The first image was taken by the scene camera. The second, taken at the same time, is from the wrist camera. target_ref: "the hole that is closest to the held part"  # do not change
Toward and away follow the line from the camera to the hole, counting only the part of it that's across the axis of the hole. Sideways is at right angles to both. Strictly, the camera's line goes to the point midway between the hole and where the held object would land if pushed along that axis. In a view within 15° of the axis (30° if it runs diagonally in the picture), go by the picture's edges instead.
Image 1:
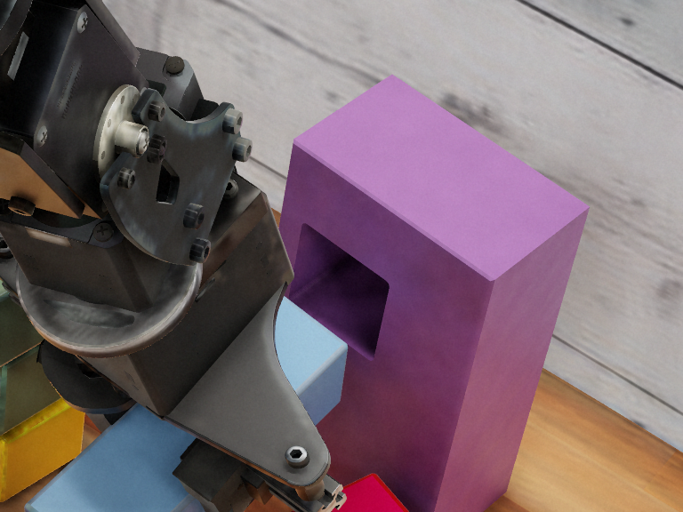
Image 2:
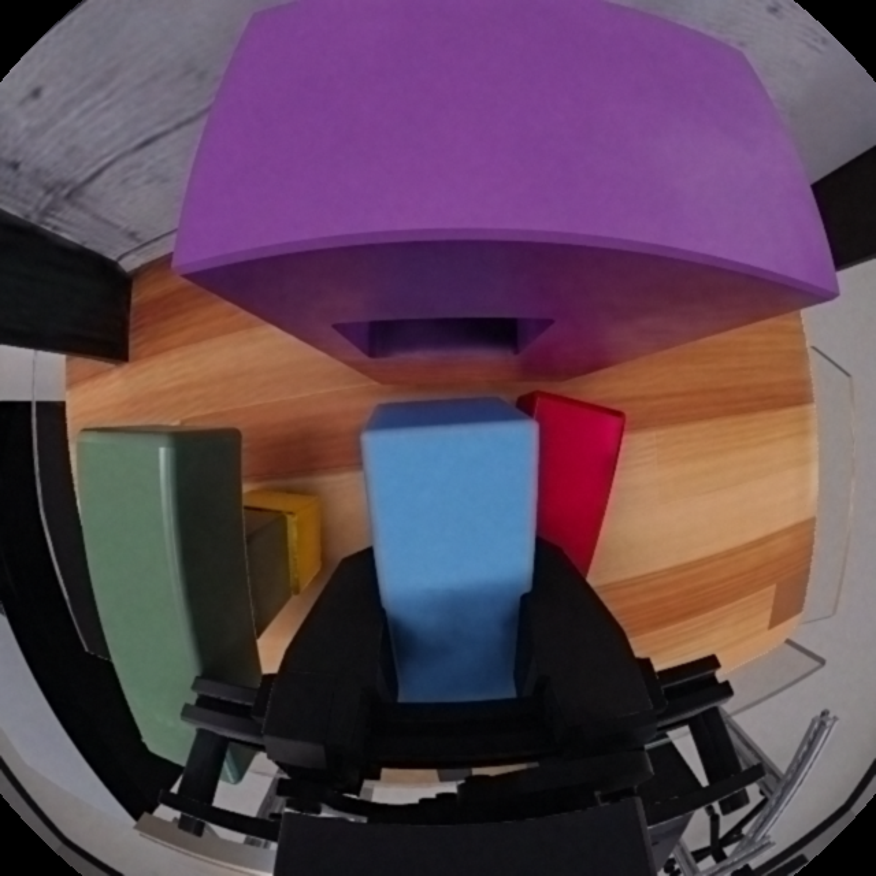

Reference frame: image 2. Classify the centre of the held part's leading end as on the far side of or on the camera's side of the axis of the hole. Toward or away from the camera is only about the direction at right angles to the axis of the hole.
far side
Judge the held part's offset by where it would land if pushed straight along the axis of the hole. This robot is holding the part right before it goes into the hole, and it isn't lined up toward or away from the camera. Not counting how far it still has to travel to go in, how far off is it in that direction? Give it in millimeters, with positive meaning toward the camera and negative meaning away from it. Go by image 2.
-10.8 mm
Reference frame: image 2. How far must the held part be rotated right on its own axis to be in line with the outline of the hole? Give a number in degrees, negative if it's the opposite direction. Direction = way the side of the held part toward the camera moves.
-4.7
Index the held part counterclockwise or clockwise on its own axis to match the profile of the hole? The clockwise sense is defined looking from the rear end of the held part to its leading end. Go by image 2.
counterclockwise
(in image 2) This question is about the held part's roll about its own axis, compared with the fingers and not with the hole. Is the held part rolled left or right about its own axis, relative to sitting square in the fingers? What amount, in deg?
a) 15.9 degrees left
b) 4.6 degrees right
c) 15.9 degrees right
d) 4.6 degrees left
b
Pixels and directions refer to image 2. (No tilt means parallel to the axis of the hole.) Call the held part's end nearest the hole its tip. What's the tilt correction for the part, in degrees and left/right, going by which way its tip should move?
1.7° right
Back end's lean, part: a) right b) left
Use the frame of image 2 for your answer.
a
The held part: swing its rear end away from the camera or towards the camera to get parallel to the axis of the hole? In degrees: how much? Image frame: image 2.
11.5 degrees towards
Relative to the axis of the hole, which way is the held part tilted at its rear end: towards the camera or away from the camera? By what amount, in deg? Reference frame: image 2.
11.5 degrees away
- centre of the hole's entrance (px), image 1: (337, 292)
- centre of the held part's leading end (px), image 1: (304, 340)
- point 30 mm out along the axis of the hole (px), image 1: (260, 348)
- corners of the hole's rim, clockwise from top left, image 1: (302, 220), (390, 283), (372, 362), (288, 300)
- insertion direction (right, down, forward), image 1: [0.65, -0.47, 0.60]
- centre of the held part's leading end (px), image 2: (443, 409)
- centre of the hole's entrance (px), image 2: (443, 341)
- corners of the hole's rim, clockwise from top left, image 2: (327, 324), (558, 319), (517, 355), (370, 358)
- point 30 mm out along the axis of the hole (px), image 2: (446, 521)
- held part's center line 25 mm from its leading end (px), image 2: (449, 527)
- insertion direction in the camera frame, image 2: [-0.02, -1.00, -0.05]
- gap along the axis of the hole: 1.10 cm
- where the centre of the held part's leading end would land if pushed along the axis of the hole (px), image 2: (442, 352)
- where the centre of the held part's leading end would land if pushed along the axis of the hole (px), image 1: (331, 320)
